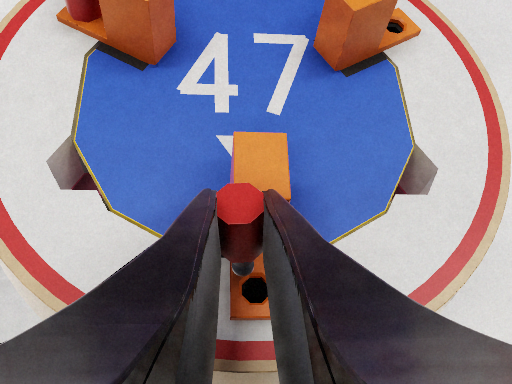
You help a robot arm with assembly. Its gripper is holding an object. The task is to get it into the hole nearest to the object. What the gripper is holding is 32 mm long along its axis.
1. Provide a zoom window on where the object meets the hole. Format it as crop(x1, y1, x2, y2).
crop(140, 190, 290, 340)
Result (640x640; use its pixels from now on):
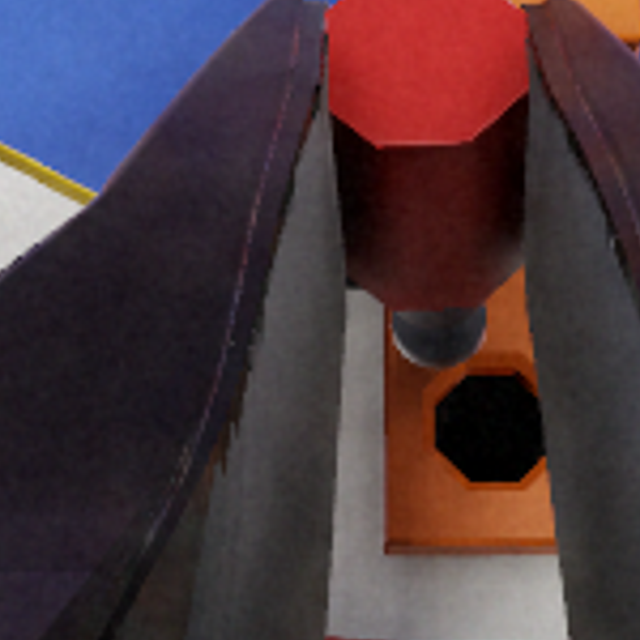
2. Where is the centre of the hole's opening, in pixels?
x=492, y=420
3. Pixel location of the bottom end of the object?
x=441, y=355
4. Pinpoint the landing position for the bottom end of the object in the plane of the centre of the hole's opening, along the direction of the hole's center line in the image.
x=440, y=361
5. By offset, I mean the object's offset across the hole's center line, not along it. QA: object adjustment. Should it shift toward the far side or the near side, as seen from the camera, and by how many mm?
Near side, 3 mm
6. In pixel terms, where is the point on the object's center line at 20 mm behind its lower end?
x=429, y=177
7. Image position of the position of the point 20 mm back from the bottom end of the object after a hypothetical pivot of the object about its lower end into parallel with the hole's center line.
x=466, y=229
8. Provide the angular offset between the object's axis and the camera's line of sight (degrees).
30.3
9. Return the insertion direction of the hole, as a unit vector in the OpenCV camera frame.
[-0.09, 0.49, 0.87]
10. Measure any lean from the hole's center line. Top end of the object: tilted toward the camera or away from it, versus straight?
Away
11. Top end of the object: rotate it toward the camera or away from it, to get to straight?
Toward
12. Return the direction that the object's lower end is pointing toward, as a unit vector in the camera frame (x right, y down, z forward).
[0.02, 0.63, 0.77]
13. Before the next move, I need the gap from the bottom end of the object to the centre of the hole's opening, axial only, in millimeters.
1
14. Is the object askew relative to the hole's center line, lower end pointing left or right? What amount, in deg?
8.0° right
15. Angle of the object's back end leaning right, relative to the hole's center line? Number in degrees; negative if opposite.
-8.0
